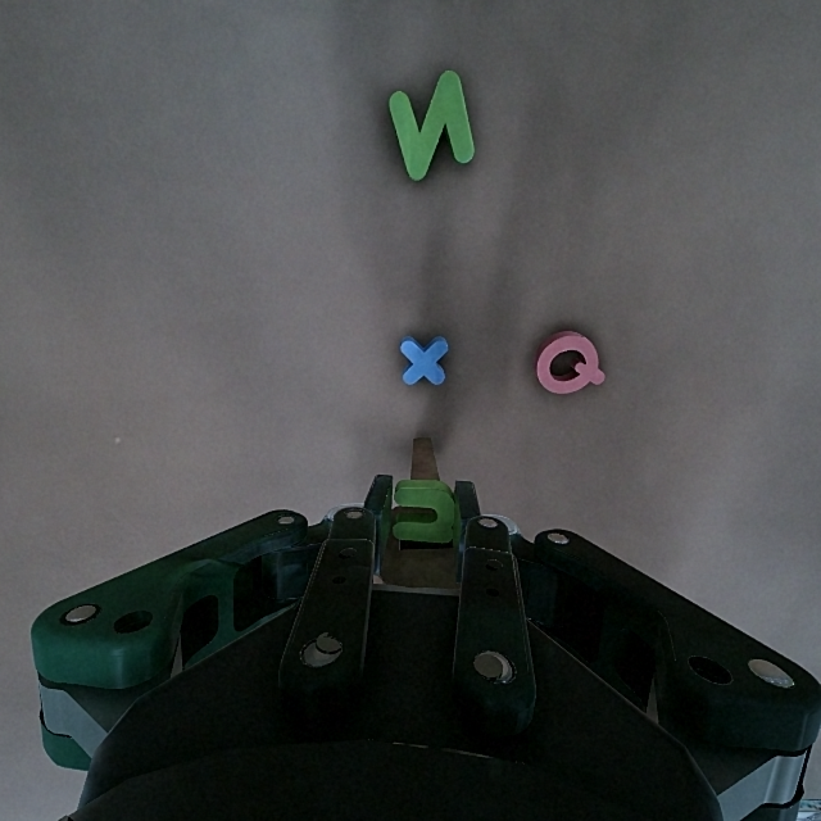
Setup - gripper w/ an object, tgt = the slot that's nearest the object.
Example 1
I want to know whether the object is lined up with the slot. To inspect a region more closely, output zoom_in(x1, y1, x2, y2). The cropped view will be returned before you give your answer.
zoom_in(360, 460, 490, 590)
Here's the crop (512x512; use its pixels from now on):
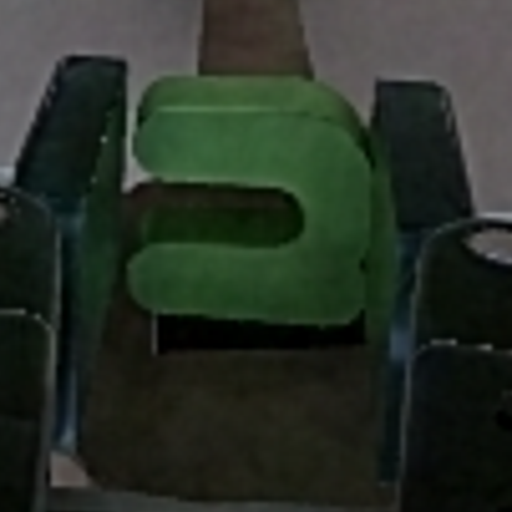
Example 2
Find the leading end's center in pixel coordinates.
[253, 304]
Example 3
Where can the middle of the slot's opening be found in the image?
[272, 315]
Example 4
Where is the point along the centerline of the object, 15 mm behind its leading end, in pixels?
[254, 169]
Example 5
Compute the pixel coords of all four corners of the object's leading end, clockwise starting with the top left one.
[152, 280], [355, 284], [360, 329], [146, 324]
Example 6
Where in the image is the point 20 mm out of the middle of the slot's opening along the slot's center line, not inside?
[269, 166]
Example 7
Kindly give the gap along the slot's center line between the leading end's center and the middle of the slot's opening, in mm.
5
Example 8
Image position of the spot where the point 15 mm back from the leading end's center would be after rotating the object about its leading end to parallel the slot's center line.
[250, 189]
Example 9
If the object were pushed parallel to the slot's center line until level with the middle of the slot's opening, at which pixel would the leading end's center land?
[254, 338]
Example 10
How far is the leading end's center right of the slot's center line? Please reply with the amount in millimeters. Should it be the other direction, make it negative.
-2
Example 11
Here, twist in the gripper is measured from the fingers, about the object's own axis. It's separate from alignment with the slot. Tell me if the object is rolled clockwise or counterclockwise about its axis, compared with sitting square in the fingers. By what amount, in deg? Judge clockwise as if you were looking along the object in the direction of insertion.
1 deg counterclockwise
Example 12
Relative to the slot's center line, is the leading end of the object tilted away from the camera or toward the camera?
toward
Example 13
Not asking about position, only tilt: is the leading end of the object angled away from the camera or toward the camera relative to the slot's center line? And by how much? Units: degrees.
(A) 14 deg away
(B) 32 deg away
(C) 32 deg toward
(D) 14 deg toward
D
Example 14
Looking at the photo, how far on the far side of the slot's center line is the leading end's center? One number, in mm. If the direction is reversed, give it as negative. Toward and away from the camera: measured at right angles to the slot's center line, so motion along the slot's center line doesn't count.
-3
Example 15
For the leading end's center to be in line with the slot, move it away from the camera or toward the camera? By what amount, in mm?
3 mm away
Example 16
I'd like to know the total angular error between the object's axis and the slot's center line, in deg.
14
